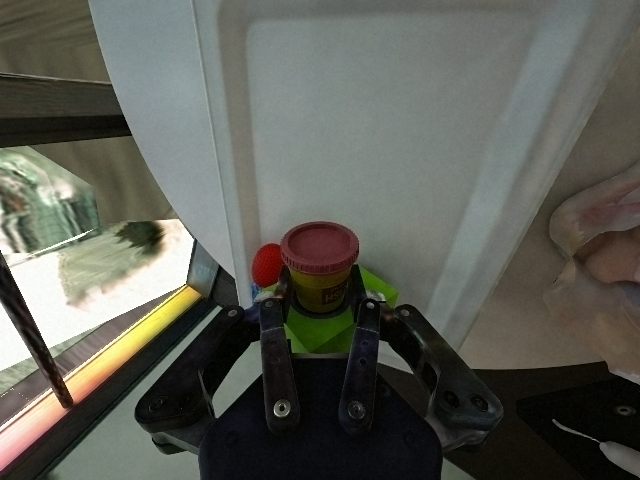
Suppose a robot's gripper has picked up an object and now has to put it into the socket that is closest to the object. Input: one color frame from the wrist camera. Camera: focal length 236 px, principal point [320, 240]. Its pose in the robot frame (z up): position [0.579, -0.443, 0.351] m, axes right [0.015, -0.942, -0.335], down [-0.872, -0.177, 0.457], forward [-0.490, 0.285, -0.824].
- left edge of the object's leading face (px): [297, 293]
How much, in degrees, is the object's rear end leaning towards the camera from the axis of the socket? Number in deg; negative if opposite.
+5
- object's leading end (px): [320, 293]
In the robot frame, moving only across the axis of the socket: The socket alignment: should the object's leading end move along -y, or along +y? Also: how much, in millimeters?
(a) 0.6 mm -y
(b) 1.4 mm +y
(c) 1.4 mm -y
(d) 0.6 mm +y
b
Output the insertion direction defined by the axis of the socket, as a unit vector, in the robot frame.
[-1.00, 0.04, 0.00]
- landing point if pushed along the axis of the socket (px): [320, 296]
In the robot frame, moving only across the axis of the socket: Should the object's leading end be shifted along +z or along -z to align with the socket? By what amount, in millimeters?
-z, 1.8 mm
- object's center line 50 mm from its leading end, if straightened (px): [324, 237]
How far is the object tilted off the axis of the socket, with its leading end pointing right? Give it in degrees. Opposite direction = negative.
+3
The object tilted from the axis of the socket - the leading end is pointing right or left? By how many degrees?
right, 3°
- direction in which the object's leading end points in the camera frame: [0.01, 0.82, 0.57]
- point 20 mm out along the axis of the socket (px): [320, 274]
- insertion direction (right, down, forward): [-0.05, 0.86, 0.50]
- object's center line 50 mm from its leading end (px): [319, 241]
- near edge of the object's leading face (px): [319, 313]
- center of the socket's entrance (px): [319, 294]
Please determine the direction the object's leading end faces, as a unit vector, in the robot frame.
[-0.99, 0.00, -0.10]
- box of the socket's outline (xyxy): [292, 277, 346, 315]
